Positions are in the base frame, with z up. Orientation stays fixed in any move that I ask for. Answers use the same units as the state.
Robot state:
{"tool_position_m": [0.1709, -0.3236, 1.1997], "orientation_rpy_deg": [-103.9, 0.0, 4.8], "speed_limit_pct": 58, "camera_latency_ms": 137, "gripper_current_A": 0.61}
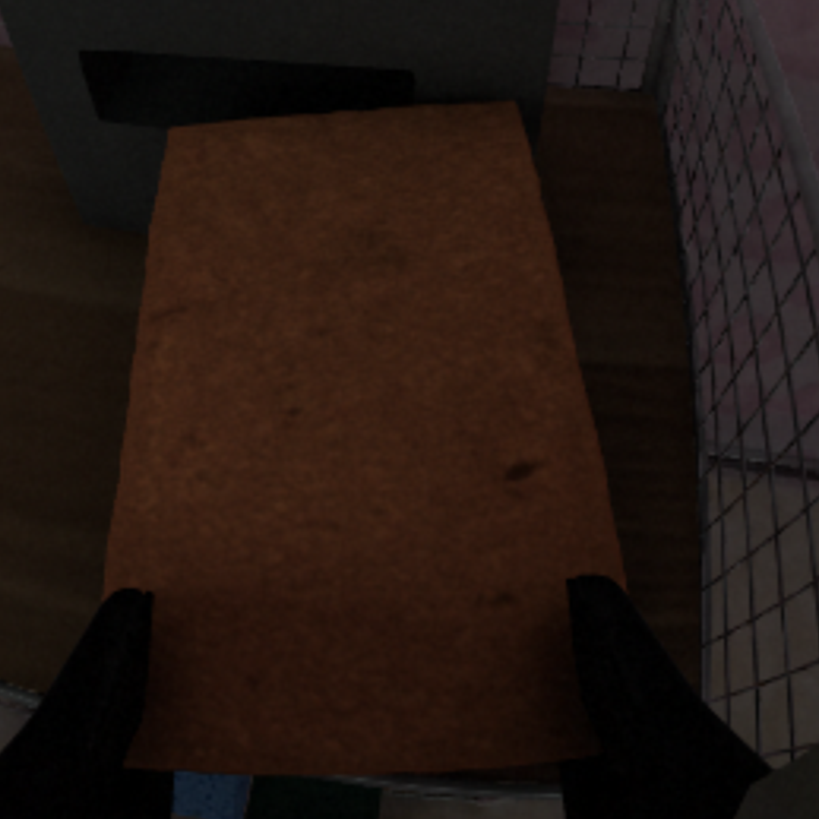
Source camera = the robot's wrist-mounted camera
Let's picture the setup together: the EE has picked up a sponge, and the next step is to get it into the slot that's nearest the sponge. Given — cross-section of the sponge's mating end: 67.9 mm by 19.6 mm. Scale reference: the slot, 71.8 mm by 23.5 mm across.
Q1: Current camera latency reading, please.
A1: 137 ms
